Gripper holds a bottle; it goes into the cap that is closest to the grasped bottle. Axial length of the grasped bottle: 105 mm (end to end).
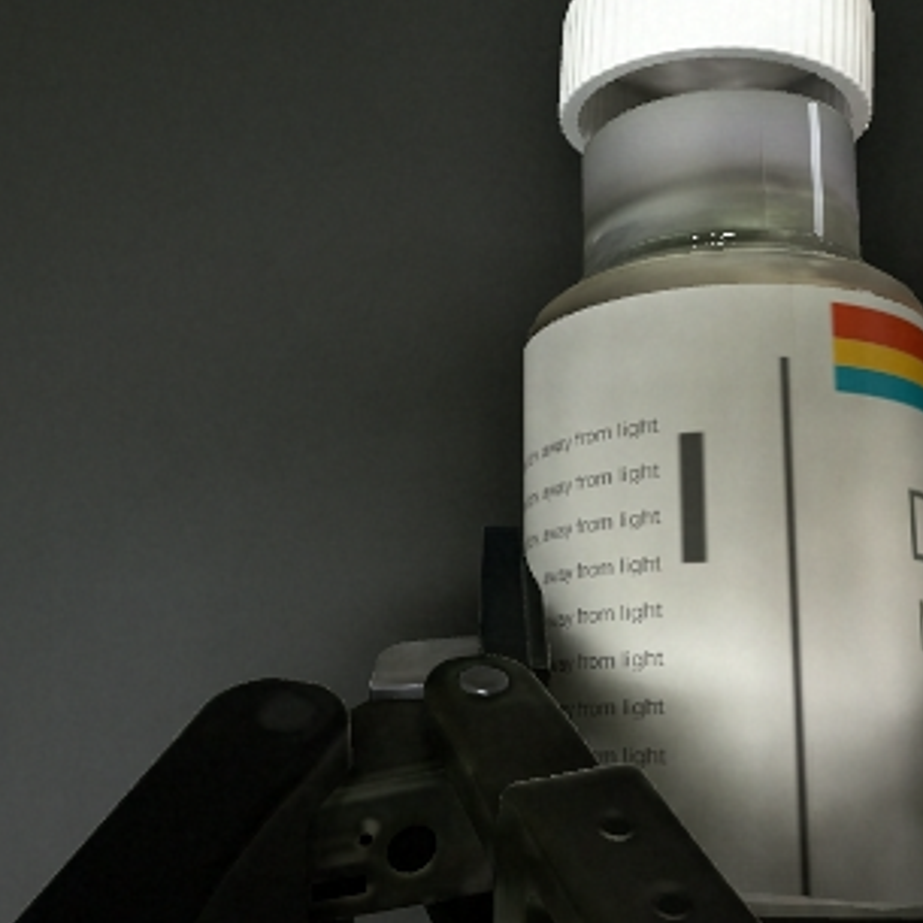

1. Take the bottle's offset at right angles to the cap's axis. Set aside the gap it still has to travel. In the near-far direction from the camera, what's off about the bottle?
It's too far from the camera.
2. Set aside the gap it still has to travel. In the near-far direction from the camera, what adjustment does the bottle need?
Move it nearer the camera.
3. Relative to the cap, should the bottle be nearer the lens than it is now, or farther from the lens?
Nearer
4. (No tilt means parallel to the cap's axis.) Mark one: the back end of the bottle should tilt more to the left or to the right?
left
